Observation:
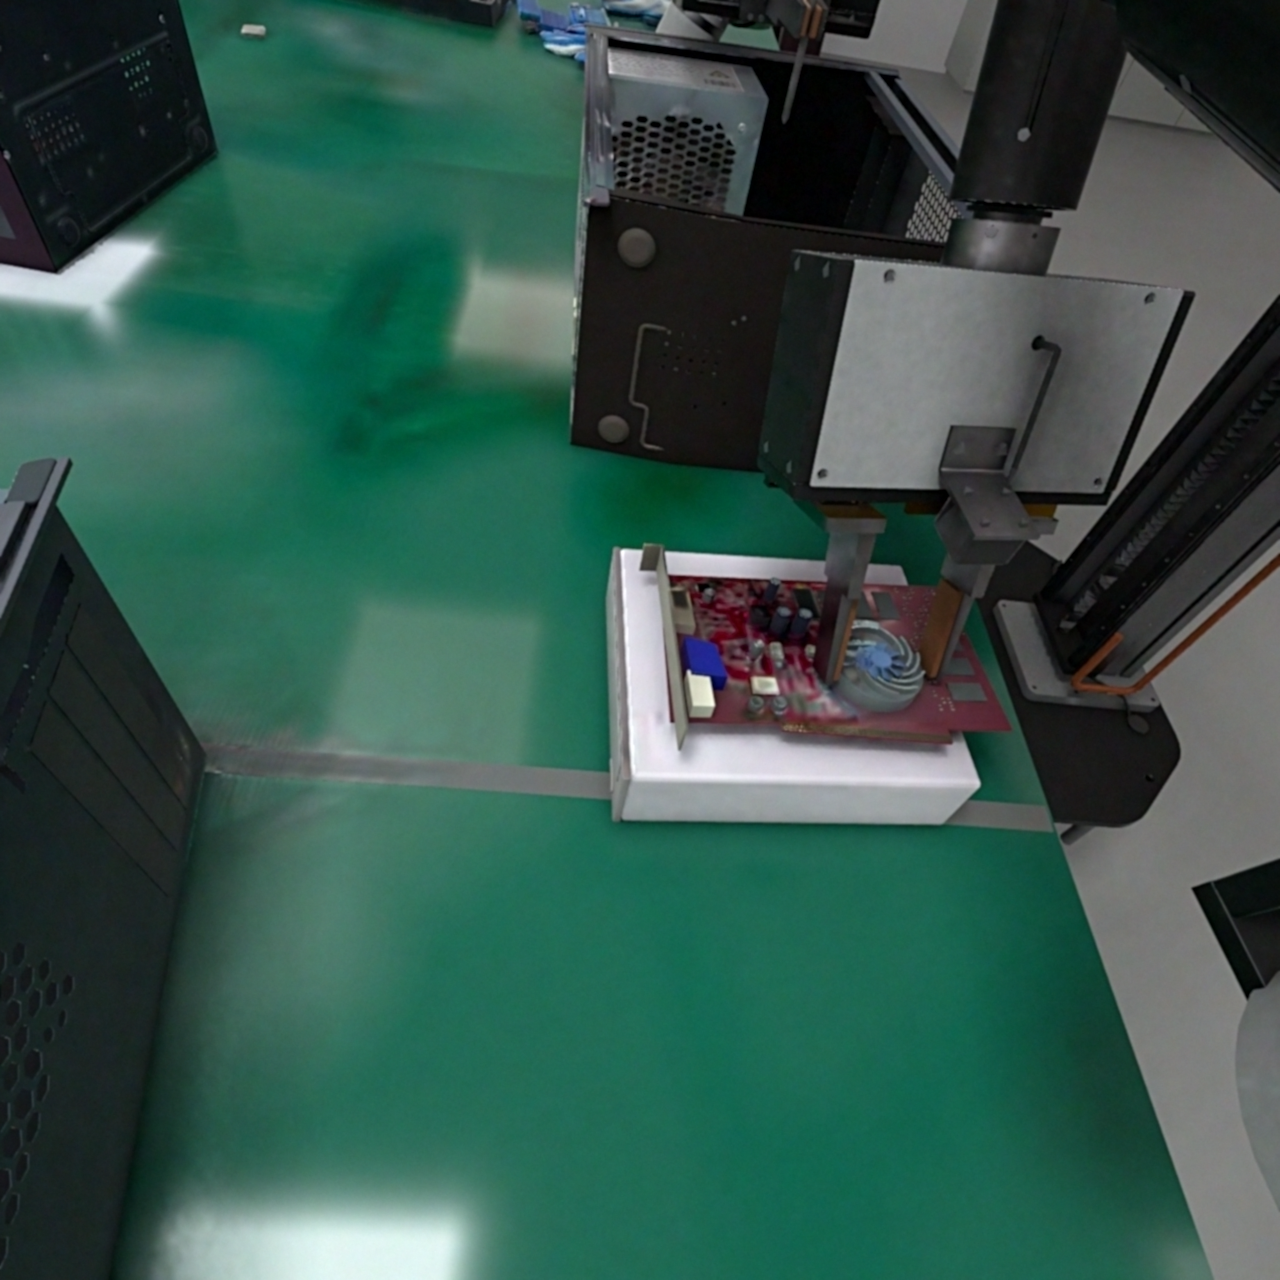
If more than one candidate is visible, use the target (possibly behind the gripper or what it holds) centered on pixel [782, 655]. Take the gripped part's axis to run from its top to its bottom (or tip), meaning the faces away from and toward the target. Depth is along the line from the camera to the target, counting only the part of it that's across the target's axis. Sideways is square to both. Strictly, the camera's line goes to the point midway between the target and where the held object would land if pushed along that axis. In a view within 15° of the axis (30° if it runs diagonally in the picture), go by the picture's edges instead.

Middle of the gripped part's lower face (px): (820, 654)
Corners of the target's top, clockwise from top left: (613, 545), (901, 564), (982, 785), (622, 777)
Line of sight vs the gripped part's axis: 46 degrees
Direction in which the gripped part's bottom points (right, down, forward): [-0.14, 0.66, 0.74]
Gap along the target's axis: 13.6 mm
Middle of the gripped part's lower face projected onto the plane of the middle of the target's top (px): (812, 670)
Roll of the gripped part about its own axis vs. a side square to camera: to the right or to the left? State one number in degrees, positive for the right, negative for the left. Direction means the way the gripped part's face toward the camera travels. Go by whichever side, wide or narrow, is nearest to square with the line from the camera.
34
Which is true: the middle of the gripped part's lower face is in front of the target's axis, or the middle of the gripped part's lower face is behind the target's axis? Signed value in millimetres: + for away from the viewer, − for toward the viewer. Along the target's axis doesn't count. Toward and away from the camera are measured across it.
-0.5
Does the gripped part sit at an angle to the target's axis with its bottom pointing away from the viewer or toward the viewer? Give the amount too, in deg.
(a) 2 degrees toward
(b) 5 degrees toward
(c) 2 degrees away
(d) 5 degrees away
a
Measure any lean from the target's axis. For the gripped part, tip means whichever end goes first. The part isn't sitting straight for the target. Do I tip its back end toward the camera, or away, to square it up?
Toward
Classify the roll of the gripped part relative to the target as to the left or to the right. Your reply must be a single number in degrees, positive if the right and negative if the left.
3
